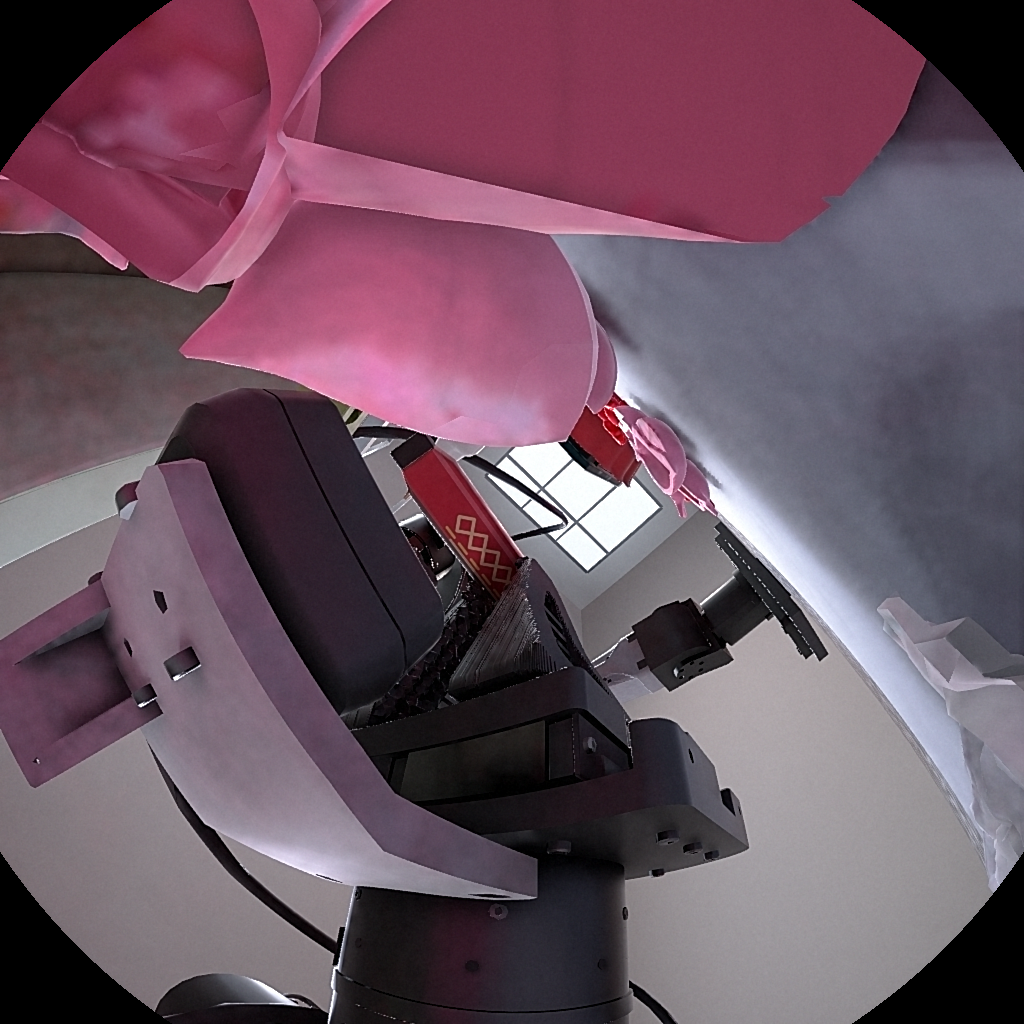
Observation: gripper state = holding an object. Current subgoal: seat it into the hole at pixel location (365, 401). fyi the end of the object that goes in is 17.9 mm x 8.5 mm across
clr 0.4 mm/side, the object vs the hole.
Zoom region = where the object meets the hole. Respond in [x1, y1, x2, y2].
[220, 280, 570, 630]
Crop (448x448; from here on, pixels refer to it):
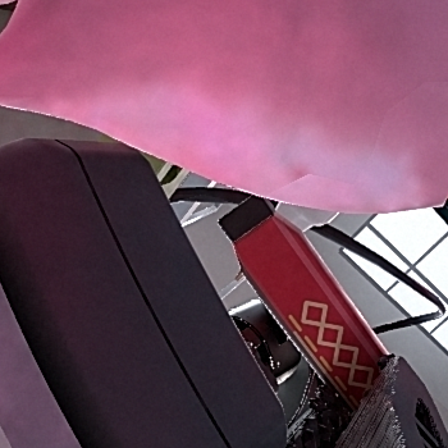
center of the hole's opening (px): (186, 155)
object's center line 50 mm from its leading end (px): (347, 355)
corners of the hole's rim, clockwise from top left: (201, 126), (217, 124), (172, 181), (155, 187)
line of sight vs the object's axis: 89 deg
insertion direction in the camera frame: [-0.72, -0.67, -0.17]
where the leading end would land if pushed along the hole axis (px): (195, 163)

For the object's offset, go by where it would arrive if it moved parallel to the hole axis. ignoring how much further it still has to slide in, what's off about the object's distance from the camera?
it's too far

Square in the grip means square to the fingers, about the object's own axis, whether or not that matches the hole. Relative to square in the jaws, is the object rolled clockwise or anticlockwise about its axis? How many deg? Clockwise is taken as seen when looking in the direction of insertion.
clockwise, 15 deg

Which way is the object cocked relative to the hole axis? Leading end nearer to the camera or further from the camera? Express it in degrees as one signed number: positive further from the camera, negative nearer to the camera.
-7

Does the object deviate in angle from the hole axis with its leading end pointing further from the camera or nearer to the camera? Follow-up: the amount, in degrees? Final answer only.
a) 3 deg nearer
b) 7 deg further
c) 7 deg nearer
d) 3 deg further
c

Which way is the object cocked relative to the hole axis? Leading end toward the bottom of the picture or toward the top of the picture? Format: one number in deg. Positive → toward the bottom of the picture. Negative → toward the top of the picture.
-12

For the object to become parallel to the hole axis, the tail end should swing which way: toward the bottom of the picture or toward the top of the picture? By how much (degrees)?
up, 12 deg

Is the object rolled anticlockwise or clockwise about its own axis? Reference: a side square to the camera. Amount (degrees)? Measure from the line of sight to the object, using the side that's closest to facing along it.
anticlockwise, 12 deg

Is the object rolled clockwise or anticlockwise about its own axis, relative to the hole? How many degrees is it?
clockwise, 10 deg
